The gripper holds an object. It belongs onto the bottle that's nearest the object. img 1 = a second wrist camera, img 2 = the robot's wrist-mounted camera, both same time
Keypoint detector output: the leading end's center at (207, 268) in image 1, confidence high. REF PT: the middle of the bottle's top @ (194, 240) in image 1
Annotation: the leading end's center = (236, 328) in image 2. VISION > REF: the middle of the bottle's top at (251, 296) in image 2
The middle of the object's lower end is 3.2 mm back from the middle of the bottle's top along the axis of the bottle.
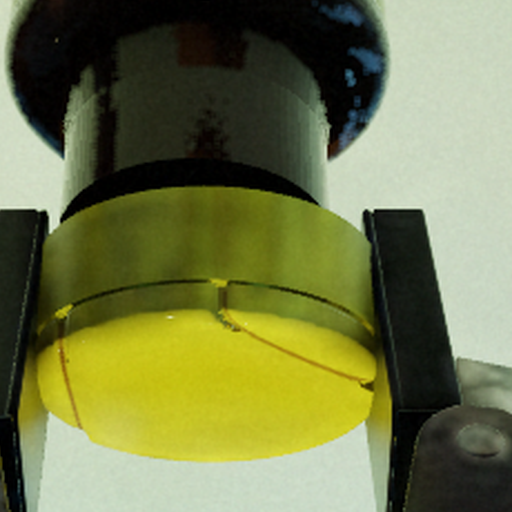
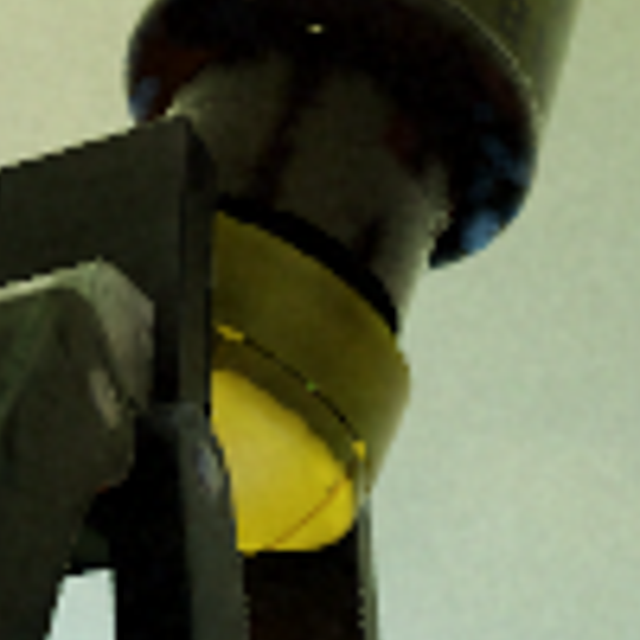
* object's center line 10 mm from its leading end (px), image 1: (206, 347)
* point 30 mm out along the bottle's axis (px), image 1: (190, 475)
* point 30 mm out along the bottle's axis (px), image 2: (145, 533)
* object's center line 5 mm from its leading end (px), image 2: (215, 364)
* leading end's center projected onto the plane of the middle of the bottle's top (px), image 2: (246, 305)
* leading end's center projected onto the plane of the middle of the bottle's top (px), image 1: (207, 246)
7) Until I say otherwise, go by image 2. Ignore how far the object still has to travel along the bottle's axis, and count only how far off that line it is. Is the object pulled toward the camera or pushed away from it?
pushed
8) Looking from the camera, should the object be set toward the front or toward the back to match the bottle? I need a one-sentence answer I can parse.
It should be set toward the front.
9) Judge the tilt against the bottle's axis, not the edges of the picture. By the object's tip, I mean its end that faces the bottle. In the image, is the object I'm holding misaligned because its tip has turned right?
Yes
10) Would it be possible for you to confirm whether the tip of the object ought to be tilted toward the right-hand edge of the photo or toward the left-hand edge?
It ought to be tilted toward the left-hand edge.
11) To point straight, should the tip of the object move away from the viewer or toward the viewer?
away
